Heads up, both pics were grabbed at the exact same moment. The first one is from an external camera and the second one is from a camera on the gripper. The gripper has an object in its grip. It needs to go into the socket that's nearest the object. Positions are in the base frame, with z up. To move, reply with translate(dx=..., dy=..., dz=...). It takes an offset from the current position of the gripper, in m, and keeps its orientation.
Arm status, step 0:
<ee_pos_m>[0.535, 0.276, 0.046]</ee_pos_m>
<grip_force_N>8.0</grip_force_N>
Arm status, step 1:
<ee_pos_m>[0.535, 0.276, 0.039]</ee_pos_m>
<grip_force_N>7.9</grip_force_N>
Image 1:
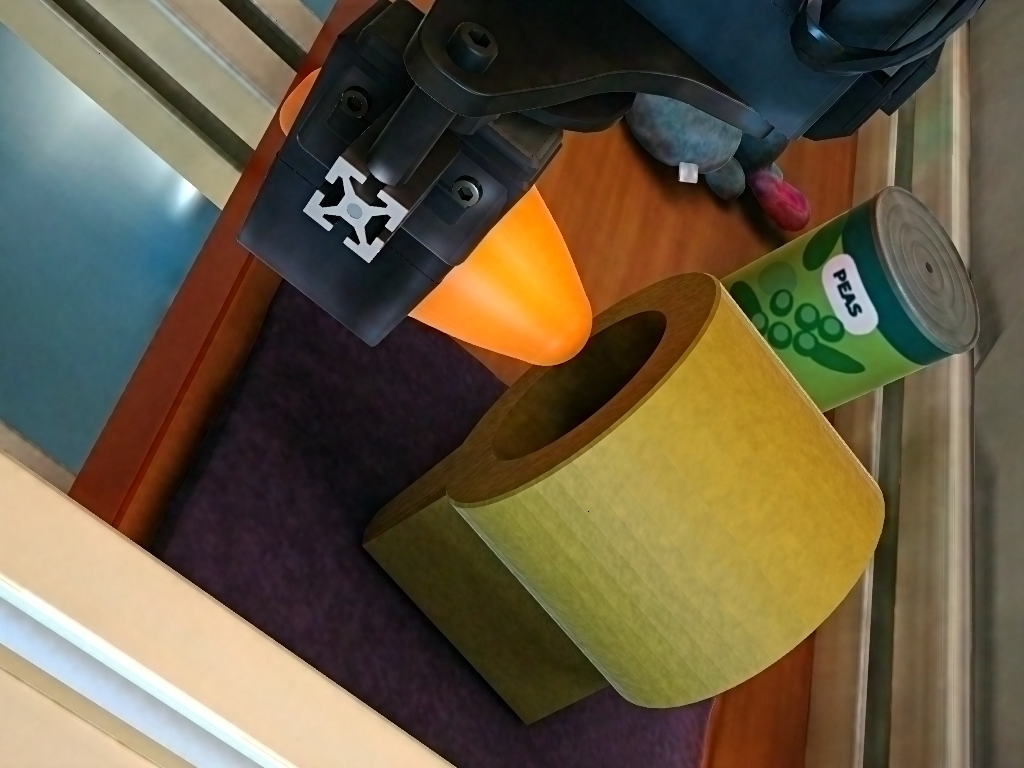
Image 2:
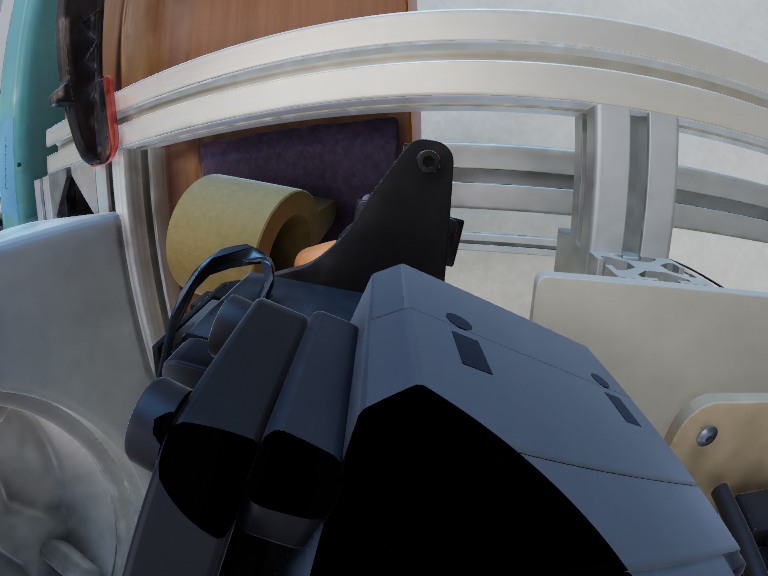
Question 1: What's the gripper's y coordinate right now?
0.276
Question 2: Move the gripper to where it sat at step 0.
translate(dx=0.000, dy=0.000, dz=0.007)
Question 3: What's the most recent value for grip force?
7.9 N
